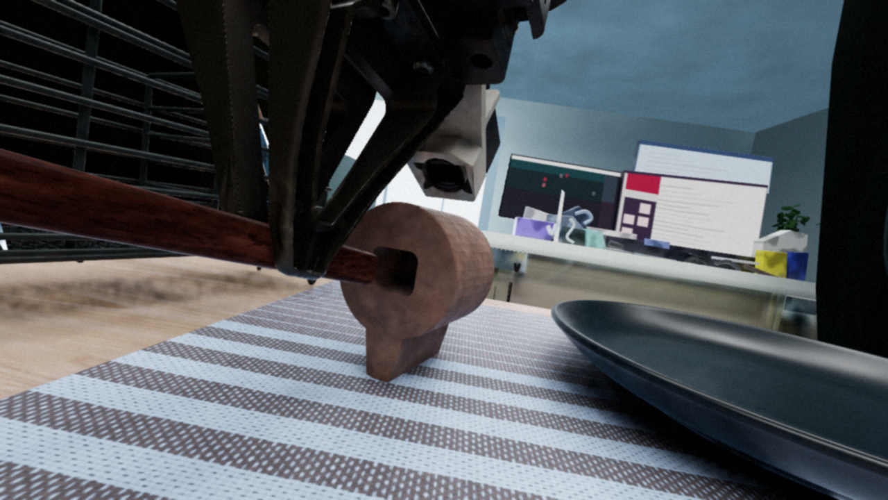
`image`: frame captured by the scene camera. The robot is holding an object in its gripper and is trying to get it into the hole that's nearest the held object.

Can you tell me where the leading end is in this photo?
(362, 267)
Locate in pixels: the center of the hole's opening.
(392, 270)
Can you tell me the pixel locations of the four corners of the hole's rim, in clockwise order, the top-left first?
(374, 244), (419, 253), (412, 298), (367, 287)
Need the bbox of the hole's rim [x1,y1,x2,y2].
[367, 244, 419, 298]
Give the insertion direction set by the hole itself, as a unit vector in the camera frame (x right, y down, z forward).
[0.42, 0.01, 0.91]
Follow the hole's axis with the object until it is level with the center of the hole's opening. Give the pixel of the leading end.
(379, 266)
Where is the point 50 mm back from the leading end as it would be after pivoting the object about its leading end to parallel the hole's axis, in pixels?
(227, 275)
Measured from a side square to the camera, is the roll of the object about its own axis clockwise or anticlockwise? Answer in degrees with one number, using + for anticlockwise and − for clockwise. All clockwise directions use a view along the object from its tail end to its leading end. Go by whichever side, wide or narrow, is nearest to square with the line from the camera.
0
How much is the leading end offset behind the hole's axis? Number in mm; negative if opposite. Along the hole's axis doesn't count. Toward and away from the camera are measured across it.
5.8
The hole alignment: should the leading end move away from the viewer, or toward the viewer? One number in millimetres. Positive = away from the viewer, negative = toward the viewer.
-5.8
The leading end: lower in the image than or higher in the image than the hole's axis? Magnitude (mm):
Higher, 2.0 mm
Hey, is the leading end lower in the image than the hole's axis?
No
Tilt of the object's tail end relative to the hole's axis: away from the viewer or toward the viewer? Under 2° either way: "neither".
Toward
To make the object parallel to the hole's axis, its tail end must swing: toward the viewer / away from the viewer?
Away
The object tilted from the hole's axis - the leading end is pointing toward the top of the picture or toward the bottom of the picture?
Down
